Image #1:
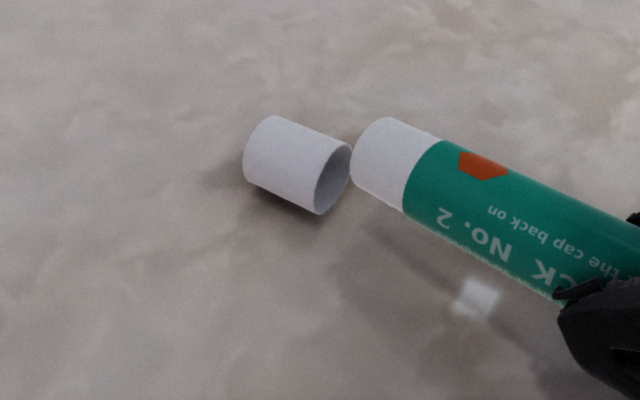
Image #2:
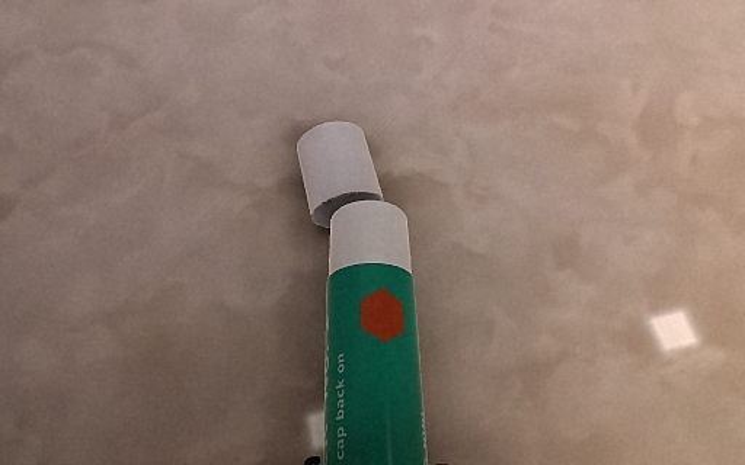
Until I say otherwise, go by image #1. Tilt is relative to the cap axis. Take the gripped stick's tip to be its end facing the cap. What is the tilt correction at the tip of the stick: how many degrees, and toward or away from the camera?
14° toward the camera
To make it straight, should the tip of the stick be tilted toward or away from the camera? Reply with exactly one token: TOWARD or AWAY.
TOWARD
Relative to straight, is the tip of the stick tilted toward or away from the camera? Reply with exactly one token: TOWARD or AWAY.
AWAY
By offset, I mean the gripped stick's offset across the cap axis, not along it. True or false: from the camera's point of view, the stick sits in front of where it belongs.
True
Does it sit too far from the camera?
No.
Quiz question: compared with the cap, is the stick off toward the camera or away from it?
Toward it
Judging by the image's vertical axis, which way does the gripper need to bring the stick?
Down
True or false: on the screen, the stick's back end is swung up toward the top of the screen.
False
